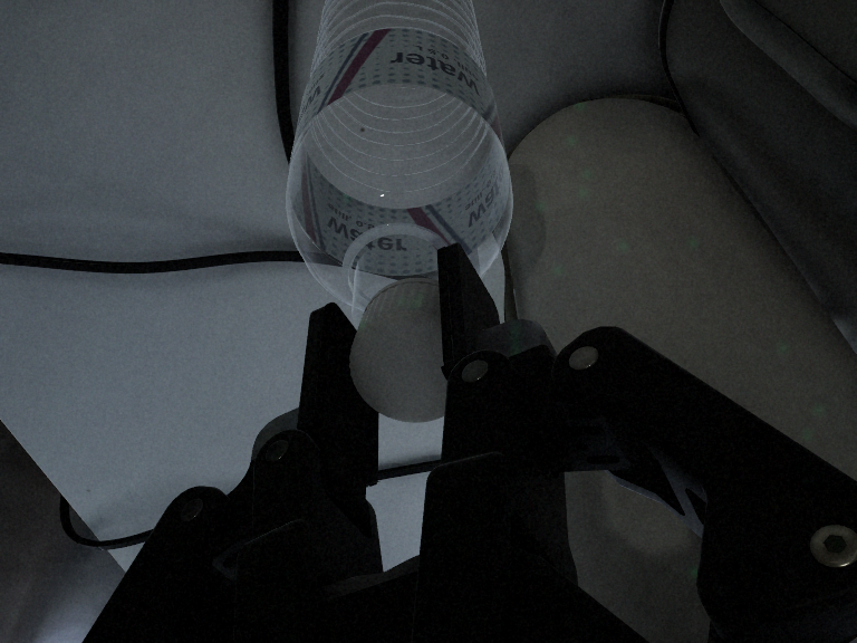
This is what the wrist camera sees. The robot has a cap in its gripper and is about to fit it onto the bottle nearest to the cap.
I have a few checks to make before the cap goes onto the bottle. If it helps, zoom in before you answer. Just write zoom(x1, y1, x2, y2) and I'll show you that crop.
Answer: zoom(280, 190, 540, 450)
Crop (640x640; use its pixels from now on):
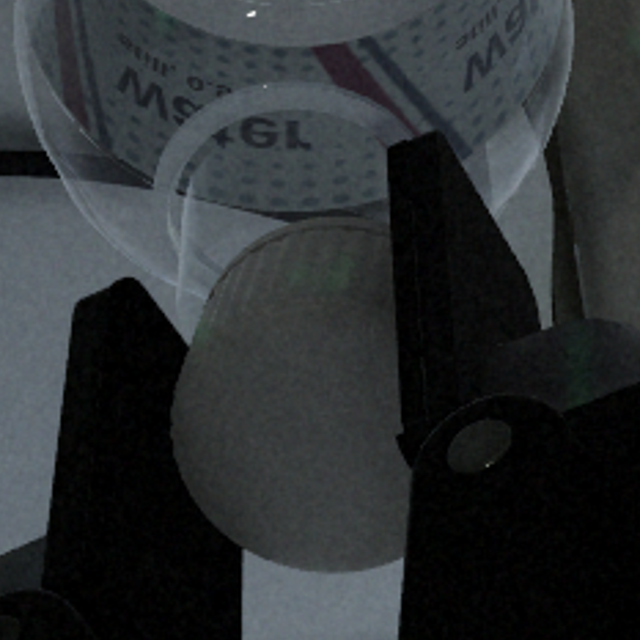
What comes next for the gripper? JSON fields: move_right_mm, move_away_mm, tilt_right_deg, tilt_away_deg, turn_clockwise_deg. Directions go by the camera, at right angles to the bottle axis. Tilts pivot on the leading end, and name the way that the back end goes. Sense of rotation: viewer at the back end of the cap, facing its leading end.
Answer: {"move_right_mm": -4.8, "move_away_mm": -0.2, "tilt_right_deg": 7, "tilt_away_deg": 16, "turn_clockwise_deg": 0}
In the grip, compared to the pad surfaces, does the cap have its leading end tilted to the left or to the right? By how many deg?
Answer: 0°
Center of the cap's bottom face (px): (344, 353)
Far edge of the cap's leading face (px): (340, 482)
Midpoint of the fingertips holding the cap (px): (308, 291)
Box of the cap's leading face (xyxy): [198, 217, 490, 482]
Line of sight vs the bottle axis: 40°
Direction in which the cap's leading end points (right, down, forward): [0.09, -0.41, 0.91]
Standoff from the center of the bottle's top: 5.9 mm
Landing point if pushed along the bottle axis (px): (342, 312)
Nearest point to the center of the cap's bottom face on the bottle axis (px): (292, 353)
